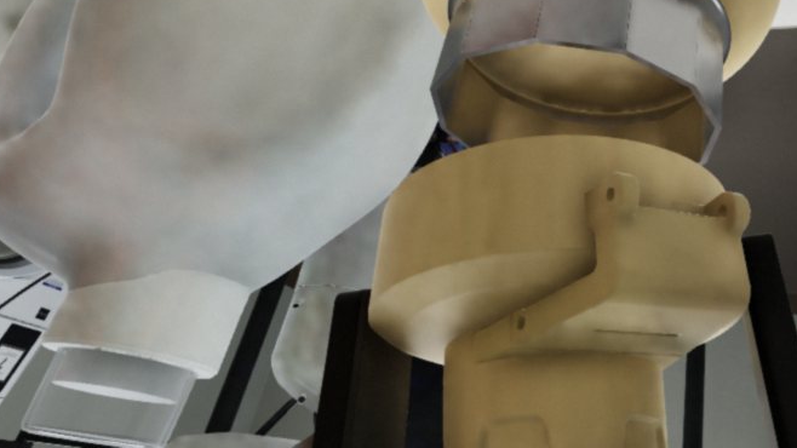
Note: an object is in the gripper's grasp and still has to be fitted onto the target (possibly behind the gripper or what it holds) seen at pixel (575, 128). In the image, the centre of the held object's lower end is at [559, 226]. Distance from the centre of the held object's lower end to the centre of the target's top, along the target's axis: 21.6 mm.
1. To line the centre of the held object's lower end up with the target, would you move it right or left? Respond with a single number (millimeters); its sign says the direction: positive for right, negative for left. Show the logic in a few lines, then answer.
Leading end at [559, 226], target at [575, 128]
Gap along the axis ≈ 21.6 mm
Pushed straight on, it lands at [574, 134]
Its miss has a component of 0.0 px left
Scale that way ≈ 4.55 px/mm
Offset = 0.0 / 4.55 = 0.0 mm
Answer: 0.0

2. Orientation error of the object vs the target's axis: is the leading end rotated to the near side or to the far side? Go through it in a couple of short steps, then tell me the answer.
If it were straight, the object would be seen about 69° from end-on
It's seen about 65° from end-on
Its rear end leans 69 - 65 = 4° to the near side, so its leading end points to the far side
Answer: Far side

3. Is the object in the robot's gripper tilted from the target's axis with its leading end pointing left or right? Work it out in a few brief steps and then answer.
Leading end at [559, 226]
30 mm back along its center line: [562, 381]
If it were straight, that would be at [535, 382]
The difference has a component of 26.4 px right
At about 5.58 px/mm, that's 26.4 / 5.58 = 4.7 mm
Its rear end leans asin(4.7 / 30) = 9° that way, so its leading end points left
Answer: Left

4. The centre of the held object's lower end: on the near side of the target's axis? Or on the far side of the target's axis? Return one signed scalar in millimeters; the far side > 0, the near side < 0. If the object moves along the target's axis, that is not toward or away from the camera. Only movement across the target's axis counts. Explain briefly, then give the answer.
Leading end at [559, 226], target at [575, 128]
Gap along the axis ≈ 21.6 mm
Pushed straight on, it lands at [574, 134]
Its miss has a component of 6.3 px to the far side
Scale that way ≈ 2.22 px/mm
Offset = 6.3 / 2.22 = 2.8 mm
Answer: 2.8

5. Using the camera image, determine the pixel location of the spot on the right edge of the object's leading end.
[724, 226]
